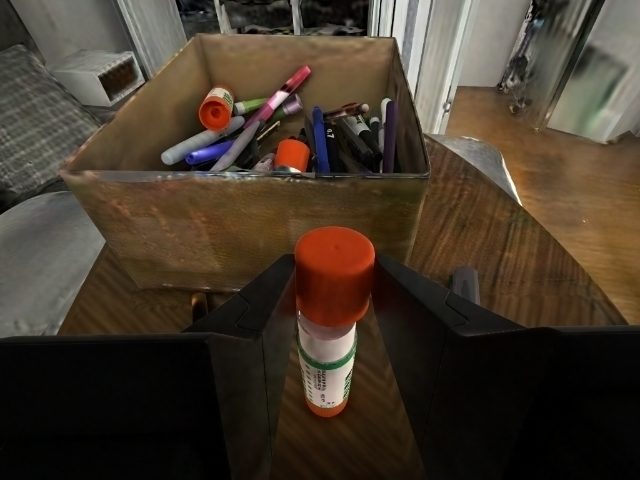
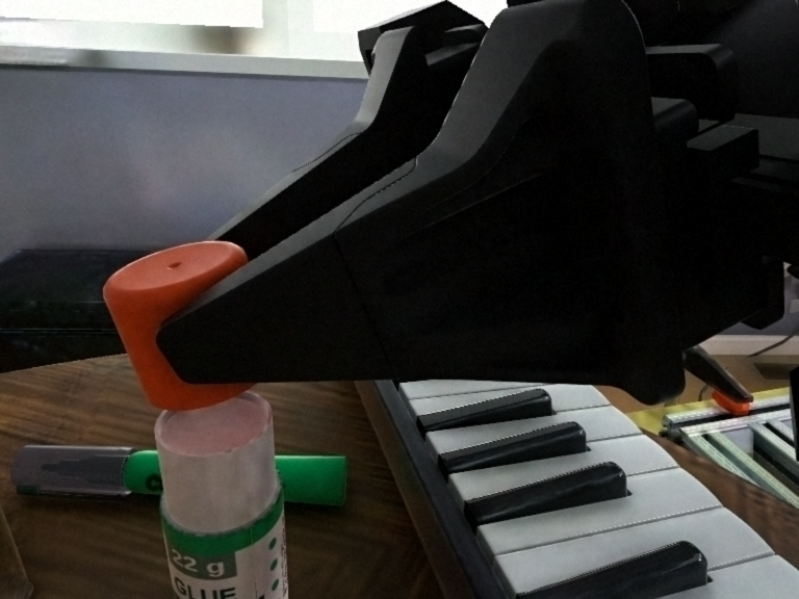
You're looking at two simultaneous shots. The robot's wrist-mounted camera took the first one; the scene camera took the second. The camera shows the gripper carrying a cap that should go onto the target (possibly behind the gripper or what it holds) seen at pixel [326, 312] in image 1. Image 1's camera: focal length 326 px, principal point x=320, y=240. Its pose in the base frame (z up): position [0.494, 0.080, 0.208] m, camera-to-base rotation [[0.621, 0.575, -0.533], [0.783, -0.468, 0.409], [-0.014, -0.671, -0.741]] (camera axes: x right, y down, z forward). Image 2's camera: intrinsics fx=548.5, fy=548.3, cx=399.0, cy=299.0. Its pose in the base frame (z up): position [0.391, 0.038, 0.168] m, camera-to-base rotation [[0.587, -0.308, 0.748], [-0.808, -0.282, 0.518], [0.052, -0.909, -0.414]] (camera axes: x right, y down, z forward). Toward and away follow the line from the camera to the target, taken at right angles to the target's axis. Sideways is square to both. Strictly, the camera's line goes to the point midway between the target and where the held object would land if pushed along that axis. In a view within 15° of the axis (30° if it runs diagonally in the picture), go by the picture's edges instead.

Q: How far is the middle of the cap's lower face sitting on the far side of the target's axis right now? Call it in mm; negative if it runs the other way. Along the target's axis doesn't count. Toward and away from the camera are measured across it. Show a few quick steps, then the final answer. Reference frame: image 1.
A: Image 1: lower end at x=332, y=298, target at x=326, y=312
Image 2: lower end at x=213, y=370, target at x=214, y=419
Let g be the gap along the axis, d the offset away from image 1's camera, and s the offset to the right in image 1
s ≈ 1.9 mm
In image 1 it looks 4.7 mm out along the axis: 0.5 g + 0.87 d - 0.01 s = 4.7
In image 2 it looks 9.4 mm out along the axis: 0.81 g + 0.07 d + 0.58 s = 9.4
Solving: g = 10.3 mm, d = -0.5 mm
Answer: -0.5

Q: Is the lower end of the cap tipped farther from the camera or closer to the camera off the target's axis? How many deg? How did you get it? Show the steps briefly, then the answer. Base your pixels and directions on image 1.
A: If it were straight, the cap would be seen about 32° from end-on
It's seen about 44° from end-on
Its rear end leans 44 - 32 = 12° farther from the camera, so its lower end points closer to the camera
Answer: Closer, 12°
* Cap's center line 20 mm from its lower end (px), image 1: x=334, y=254
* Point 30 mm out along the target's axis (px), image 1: x=327, y=263
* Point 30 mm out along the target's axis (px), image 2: x=200, y=284
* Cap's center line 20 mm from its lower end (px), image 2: x=180, y=281
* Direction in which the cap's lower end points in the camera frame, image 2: [0.15, 0.89, 0.44]
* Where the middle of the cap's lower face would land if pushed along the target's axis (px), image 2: x=217, y=413
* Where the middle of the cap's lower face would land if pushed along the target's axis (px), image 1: x=331, y=313

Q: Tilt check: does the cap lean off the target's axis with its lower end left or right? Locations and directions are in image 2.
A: Right
